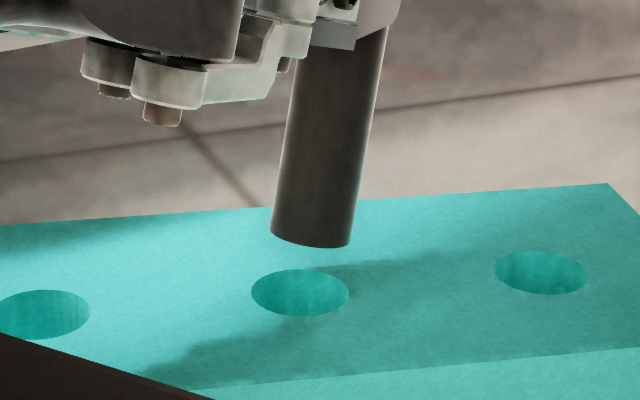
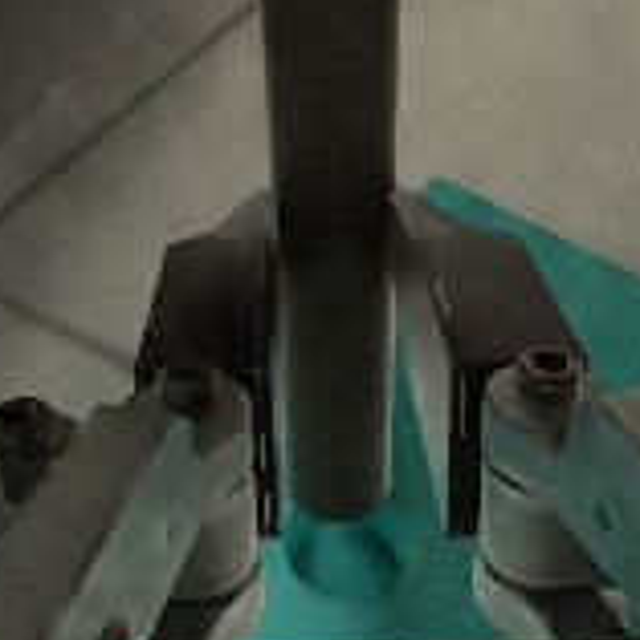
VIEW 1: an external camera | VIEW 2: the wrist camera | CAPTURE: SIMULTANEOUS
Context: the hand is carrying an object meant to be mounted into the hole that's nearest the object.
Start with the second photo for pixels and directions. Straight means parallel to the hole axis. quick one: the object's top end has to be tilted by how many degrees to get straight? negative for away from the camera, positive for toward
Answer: +13°

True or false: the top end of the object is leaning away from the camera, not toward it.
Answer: True

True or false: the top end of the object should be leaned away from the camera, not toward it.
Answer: False

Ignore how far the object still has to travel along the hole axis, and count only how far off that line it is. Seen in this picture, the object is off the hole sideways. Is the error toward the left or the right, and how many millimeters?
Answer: Toward the left, 1 mm

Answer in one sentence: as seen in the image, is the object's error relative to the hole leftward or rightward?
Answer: Its error is leftward.

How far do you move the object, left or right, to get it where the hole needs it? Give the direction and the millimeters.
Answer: 1 mm right

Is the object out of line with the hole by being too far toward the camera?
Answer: No

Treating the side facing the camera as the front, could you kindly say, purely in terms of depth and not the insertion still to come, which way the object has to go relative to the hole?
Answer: Toward the front
